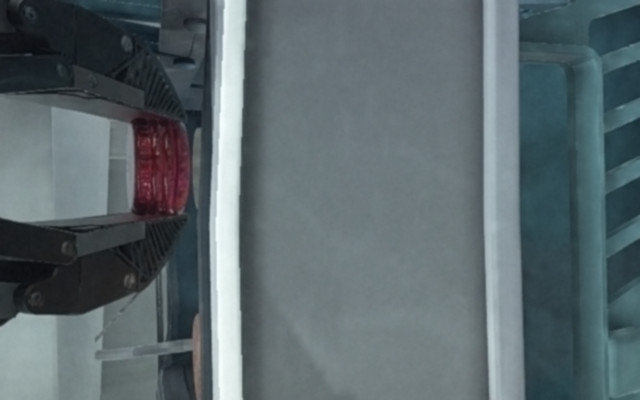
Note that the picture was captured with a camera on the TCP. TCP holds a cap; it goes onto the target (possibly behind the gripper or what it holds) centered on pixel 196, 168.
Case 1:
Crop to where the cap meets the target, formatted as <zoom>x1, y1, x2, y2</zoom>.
<zoom>80, 70, 230, 220</zoom>
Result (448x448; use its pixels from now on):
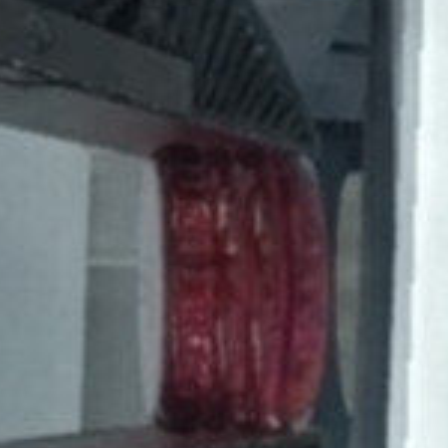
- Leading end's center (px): (301, 293)
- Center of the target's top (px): (348, 294)
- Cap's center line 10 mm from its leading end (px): (223, 291)
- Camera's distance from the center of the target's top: 18.9 cm
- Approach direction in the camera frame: [0.93, -0.02, 0.38]
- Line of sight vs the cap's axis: 78 degrees
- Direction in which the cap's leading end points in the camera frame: [0.87, -0.01, 0.49]
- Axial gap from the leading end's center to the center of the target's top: 6.2 mm
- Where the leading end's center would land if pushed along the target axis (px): (348, 293)
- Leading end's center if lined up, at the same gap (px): (301, 294)
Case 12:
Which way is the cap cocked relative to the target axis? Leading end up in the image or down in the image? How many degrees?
1 degree down
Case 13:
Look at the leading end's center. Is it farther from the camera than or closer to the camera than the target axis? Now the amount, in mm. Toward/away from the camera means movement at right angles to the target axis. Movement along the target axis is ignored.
Can't tell exactly from this view: somewhere between 12.0 mm closer and 3.0 mm farther. I'd look again from closer, or from another side.
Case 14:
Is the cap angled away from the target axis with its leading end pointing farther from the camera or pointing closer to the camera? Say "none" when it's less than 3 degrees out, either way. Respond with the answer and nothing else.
Farther
